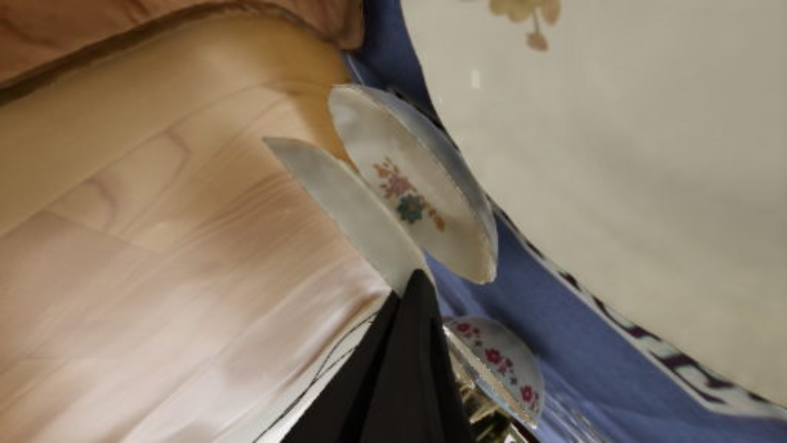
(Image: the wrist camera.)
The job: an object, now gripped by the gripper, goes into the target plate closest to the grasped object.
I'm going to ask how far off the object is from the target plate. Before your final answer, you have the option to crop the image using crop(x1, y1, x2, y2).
crop(220, 0, 590, 370)
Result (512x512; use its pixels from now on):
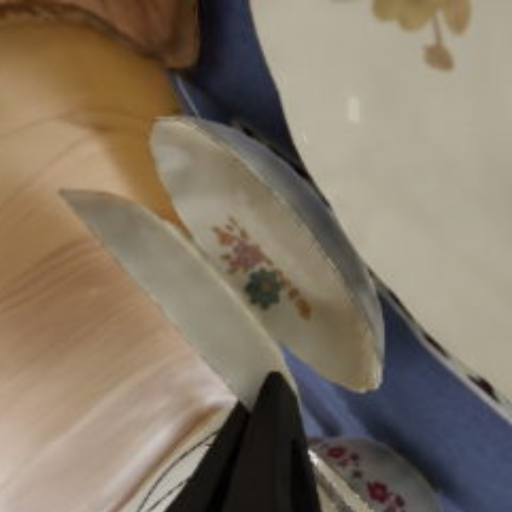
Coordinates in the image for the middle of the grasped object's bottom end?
(222, 292)
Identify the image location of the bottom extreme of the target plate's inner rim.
(351, 387)
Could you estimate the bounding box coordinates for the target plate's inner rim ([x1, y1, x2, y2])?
[154, 123, 374, 387]
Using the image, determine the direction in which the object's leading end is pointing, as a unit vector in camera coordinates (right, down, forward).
[0.75, -0.65, 0.14]
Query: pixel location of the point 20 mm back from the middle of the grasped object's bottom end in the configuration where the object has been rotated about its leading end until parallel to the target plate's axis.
(177, 328)
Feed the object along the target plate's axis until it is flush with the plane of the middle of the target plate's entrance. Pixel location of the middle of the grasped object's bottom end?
(252, 267)
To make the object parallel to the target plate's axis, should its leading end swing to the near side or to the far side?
far side
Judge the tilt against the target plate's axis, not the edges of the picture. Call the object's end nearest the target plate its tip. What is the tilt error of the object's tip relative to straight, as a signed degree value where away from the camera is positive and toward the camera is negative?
-2°
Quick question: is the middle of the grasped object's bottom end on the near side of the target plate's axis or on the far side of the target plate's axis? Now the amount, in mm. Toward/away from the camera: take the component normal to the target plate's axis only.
Hard to tell from this view: probably between 7.0 mm to the near side and 5.0 mm to the far side. I'd look again from closer, or from another side.
